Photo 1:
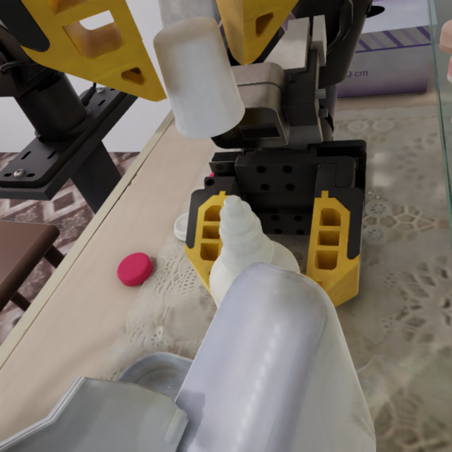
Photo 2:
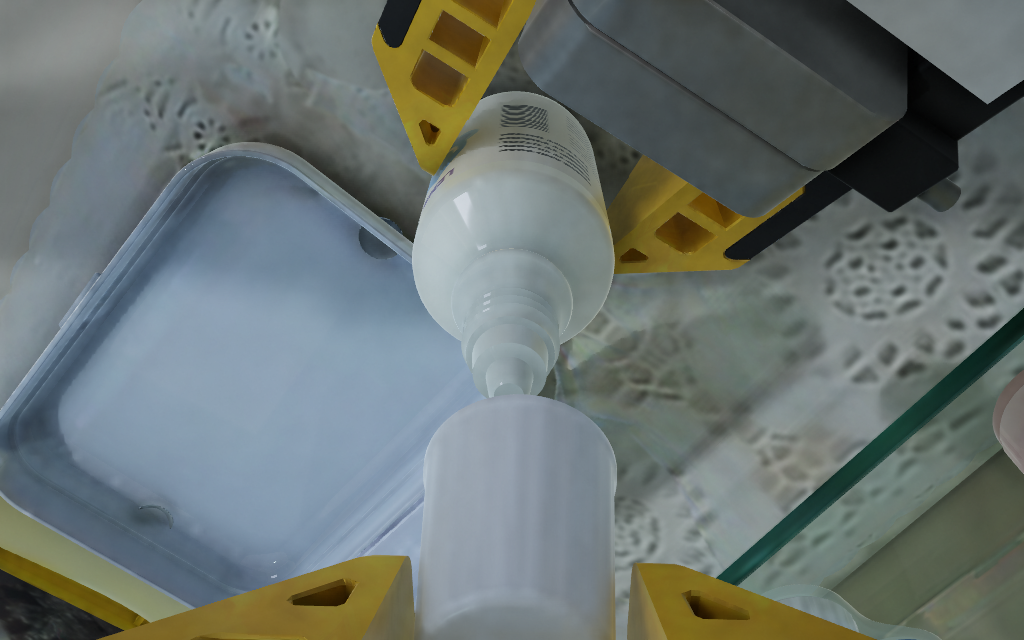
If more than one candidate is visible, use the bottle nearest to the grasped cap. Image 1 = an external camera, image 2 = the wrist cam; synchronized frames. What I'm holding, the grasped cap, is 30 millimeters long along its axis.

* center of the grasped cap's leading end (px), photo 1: (210, 118)
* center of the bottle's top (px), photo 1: (231, 199)
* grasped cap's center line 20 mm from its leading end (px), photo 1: (193, 62)
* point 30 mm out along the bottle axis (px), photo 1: (211, 133)
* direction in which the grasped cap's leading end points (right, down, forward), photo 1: [0.23, 0.67, 0.70]
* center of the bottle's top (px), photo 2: (508, 395)
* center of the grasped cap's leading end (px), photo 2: (520, 471)
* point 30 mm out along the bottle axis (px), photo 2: (502, 519)
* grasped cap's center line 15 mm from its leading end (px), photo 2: (517, 556)
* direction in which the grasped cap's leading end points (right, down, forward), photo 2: [0.03, -0.49, 0.87]
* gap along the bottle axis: 31 mm
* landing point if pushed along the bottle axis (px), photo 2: (523, 350)
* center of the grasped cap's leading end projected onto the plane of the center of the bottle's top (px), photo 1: (230, 184)
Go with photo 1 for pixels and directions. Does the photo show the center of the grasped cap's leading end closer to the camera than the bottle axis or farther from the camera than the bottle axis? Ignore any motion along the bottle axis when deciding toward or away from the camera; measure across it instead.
farther
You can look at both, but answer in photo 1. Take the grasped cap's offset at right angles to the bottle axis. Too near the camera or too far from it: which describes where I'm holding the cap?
Too far from it.
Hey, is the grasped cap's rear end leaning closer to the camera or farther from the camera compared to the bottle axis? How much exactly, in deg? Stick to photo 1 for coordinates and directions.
1 degree closer
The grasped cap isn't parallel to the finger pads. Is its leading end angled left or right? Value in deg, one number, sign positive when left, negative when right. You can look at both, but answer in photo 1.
0
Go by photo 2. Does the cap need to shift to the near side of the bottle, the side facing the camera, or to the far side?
far
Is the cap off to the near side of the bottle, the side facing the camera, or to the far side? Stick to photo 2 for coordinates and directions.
near
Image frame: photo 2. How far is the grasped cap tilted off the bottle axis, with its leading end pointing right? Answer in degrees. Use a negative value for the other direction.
0
